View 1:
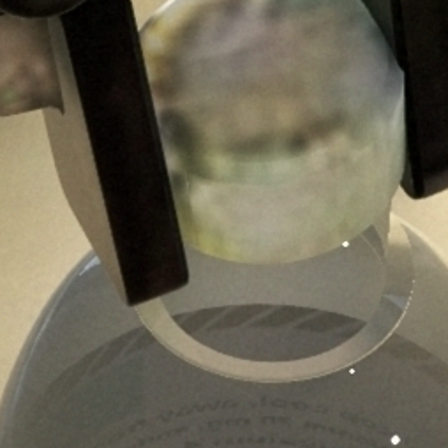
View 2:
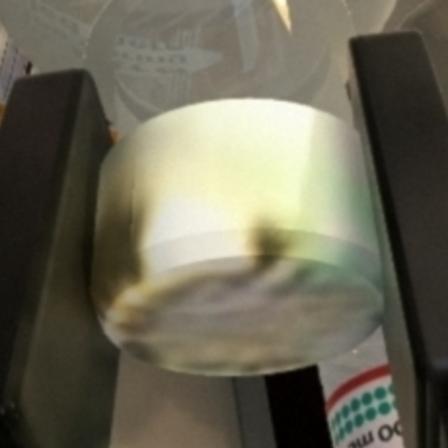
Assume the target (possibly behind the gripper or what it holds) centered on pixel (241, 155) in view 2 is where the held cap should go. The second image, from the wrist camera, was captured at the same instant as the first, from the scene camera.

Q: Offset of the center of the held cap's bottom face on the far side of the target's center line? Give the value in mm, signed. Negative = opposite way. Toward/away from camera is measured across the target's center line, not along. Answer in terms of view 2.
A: 0.1

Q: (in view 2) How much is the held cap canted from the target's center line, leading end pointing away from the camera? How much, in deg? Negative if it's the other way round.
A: -4

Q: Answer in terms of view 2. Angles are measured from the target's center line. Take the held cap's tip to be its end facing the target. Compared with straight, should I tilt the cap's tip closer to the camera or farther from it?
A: Farther from the camera.

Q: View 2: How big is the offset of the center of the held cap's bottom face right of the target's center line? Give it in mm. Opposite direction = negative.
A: -0.5

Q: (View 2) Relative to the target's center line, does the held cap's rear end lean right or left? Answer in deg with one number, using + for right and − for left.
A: -7

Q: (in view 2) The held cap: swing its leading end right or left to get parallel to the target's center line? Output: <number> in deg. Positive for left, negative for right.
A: 7
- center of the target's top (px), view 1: (274, 177)
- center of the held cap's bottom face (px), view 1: (270, 153)
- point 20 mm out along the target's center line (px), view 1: (279, 32)
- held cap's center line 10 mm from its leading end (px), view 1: (264, 89)
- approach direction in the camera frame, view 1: [-0.04, 0.72, 0.69]
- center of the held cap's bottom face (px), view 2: (241, 186)
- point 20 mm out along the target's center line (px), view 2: (274, 336)
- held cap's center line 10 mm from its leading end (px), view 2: (245, 280)
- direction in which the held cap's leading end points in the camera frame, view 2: [-0.08, -0.77, 0.63]
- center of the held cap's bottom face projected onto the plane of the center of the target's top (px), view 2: (236, 156)
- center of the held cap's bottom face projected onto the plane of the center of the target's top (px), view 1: (269, 179)
